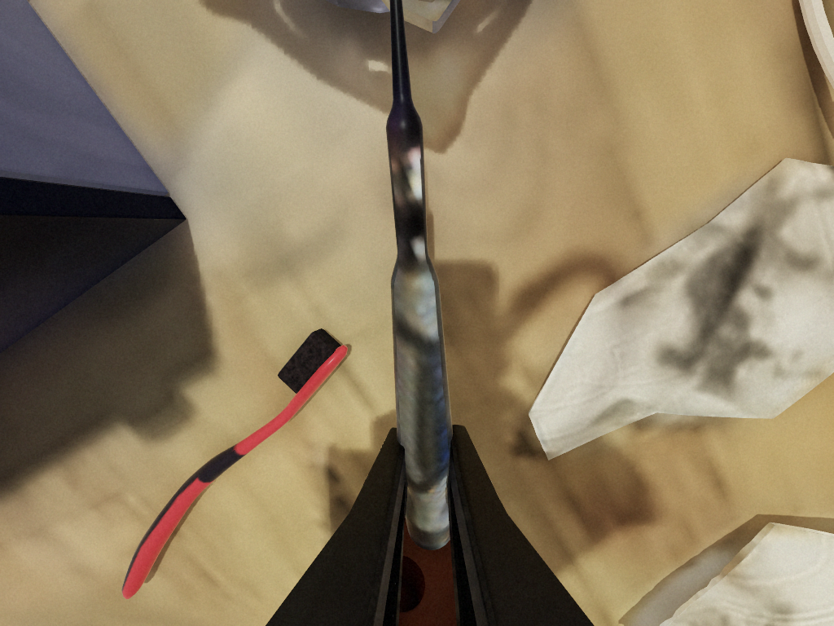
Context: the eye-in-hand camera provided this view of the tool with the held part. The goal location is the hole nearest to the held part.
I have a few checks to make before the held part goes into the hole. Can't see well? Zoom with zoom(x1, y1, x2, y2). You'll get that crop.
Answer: zoom(300, 246, 680, 626)
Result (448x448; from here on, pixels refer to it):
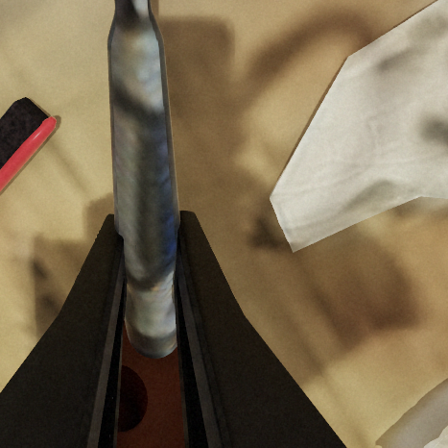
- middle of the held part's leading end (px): (154, 327)
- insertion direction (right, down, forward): [-0.18, 0.95, 0.26]
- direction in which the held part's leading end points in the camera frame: [0.06, 0.88, 0.47]
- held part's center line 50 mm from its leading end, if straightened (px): (189, 184)
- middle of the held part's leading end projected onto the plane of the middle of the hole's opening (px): (139, 389)
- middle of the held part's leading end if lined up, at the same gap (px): (131, 332)
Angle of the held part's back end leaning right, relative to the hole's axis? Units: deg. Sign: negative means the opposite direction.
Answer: -10
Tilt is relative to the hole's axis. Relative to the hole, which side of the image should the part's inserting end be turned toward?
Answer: Left
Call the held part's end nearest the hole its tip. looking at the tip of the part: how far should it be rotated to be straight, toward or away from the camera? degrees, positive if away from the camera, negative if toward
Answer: -16°
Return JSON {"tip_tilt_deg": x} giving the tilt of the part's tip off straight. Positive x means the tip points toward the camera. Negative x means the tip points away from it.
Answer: {"tip_tilt_deg": -16}
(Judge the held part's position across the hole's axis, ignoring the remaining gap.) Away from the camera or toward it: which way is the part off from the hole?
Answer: away
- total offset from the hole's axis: 0.75 cm
